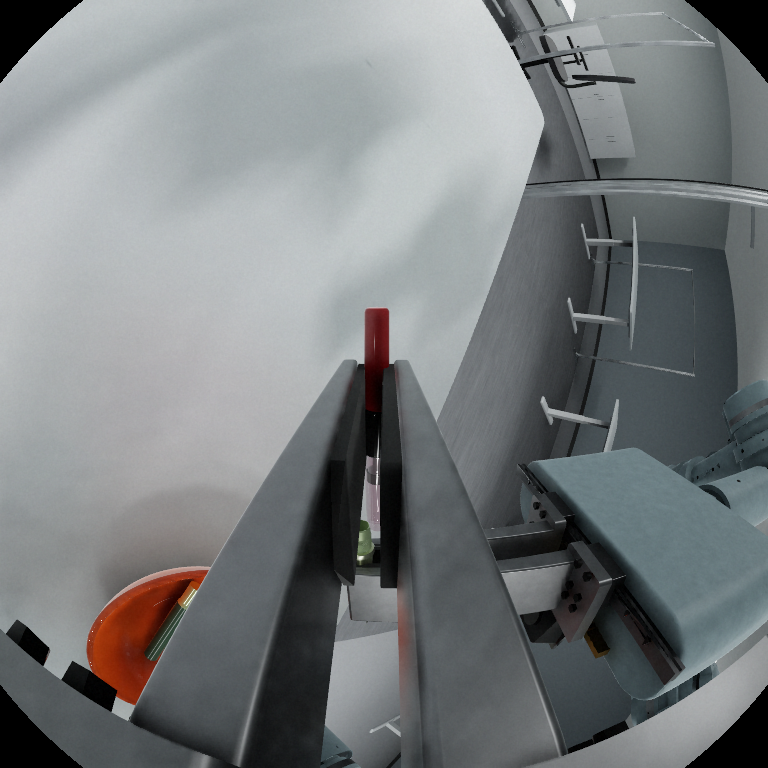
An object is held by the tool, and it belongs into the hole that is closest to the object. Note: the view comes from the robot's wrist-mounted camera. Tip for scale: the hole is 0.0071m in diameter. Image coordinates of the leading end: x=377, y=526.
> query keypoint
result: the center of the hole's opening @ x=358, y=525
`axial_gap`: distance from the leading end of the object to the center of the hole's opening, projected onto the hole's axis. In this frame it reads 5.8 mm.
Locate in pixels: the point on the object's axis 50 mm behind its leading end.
x=376, y=385

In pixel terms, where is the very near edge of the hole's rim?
x=358, y=531

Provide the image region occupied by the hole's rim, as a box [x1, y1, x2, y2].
[349, 520, 368, 531]

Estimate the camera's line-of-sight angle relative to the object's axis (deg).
48°

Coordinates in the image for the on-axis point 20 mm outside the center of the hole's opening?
x=357, y=479

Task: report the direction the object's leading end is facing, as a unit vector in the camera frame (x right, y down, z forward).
[0.00, 0.95, 0.31]

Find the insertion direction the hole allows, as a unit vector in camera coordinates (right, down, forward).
[-0.01, 0.98, 0.22]

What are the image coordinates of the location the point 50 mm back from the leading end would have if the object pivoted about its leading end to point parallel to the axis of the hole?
x=377, y=381

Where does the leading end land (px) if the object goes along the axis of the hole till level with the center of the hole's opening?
x=377, y=539

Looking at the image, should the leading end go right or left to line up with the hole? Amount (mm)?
left, 7 mm

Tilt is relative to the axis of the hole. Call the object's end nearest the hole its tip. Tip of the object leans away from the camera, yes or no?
Yes

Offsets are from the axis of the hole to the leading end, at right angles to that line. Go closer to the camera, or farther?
Farther.

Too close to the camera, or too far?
Too close.
